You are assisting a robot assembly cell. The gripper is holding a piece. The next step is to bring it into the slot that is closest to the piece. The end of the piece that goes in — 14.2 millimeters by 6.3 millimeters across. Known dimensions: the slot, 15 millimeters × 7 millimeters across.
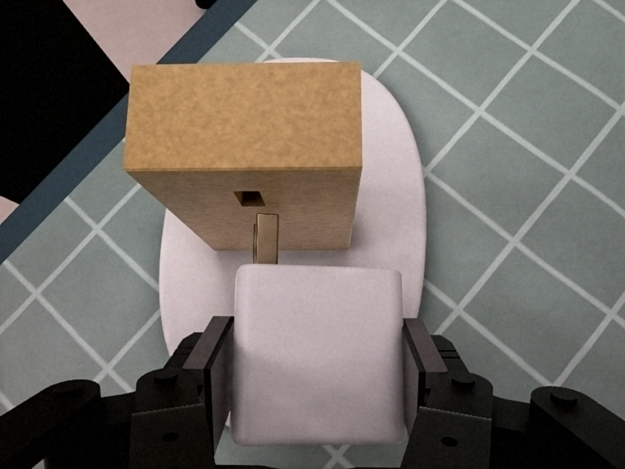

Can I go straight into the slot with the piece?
No. Twist the piece 11.5 deg counterclockwise, as seen from its tail end. Move the piece 4.6 mm left and 8.5 mm closer to the camera. Then push it straight in.
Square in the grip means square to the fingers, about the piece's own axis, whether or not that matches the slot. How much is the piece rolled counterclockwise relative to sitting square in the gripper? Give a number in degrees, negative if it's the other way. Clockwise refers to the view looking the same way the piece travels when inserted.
-10.9
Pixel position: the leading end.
(265, 219)
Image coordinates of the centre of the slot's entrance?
(250, 199)
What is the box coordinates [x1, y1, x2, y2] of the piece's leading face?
[253, 212, 279, 225]
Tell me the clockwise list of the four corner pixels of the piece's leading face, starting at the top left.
(256, 212), (279, 213), (274, 225), (253, 224)
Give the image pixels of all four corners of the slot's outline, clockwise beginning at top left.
(232, 191), (259, 191), (265, 206), (242, 206)
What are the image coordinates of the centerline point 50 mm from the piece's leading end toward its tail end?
(260, 396)
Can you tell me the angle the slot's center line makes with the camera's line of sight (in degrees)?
73.7 deg
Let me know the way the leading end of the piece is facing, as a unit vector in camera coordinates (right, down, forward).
[0.01, -0.98, 0.22]
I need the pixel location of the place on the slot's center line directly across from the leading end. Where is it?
(249, 211)
